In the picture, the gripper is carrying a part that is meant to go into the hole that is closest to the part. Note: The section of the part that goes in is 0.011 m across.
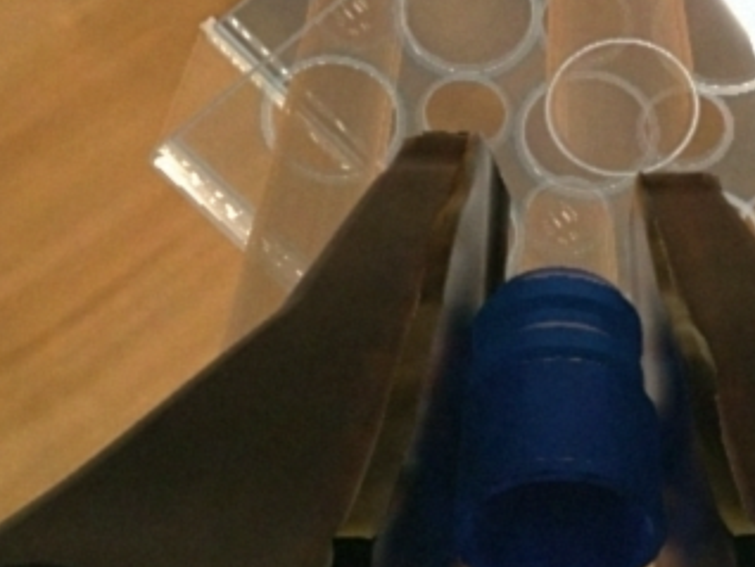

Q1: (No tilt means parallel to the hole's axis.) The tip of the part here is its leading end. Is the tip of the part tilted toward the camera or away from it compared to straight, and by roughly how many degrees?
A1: Toward the camera, 17°
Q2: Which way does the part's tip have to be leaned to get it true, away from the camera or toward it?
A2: Away
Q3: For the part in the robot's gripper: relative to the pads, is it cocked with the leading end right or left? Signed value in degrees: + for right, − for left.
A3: 0
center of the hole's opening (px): [621, 107]
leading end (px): [557, 312]
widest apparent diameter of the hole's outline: 144 px
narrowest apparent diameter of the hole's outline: 127 px
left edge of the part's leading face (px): [473, 314]
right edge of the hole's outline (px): [694, 106]
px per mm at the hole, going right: 12.8
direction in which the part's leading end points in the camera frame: [0.00, -0.64, 0.77]
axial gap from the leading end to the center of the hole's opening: 28.3 mm
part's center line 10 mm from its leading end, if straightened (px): [556, 405]
